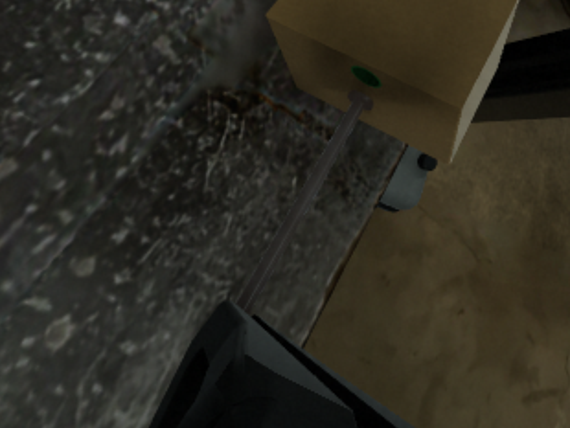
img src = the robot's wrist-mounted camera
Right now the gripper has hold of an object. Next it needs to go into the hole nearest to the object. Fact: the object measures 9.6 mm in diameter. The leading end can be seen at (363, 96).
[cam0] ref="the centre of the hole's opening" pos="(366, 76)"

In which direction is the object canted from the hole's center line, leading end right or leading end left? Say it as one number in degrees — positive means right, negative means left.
-2.5

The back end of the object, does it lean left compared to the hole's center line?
no

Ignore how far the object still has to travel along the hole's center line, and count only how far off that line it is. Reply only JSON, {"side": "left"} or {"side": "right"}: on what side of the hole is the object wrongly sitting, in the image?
{"side": "right"}

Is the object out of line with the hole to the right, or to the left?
right

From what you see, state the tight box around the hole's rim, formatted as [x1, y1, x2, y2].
[352, 67, 379, 86]

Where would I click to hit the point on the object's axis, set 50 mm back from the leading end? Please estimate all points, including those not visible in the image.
(283, 235)

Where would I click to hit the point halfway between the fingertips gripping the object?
(226, 330)

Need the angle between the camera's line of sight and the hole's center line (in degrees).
68.5°

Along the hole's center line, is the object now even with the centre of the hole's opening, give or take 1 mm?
no

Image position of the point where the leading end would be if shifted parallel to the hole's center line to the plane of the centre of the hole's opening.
(370, 84)

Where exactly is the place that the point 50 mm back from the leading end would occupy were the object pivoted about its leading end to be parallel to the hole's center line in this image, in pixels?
(277, 232)

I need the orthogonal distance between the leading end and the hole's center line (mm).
4.3 mm
